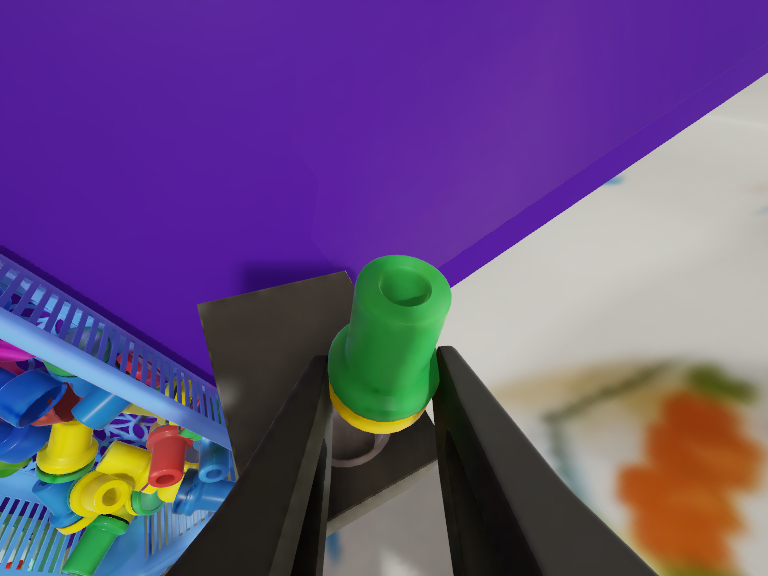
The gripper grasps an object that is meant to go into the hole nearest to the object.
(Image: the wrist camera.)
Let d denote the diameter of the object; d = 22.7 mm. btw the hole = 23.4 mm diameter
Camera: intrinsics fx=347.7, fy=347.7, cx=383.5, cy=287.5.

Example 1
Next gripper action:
Swing the object's back end 4° right, pivoting on its leading end. Move the object 5 mm left. Then guide it straight in.

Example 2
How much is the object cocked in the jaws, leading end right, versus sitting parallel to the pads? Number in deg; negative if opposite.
-7

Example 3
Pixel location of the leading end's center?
[379, 382]

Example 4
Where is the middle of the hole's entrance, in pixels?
[344, 412]

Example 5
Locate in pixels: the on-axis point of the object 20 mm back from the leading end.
[393, 328]

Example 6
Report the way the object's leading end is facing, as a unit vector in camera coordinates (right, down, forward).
[-0.14, 0.68, 0.72]

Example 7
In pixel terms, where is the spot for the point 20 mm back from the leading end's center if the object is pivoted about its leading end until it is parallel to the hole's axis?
[401, 332]

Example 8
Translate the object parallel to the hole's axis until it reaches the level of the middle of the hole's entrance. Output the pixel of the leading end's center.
[363, 419]
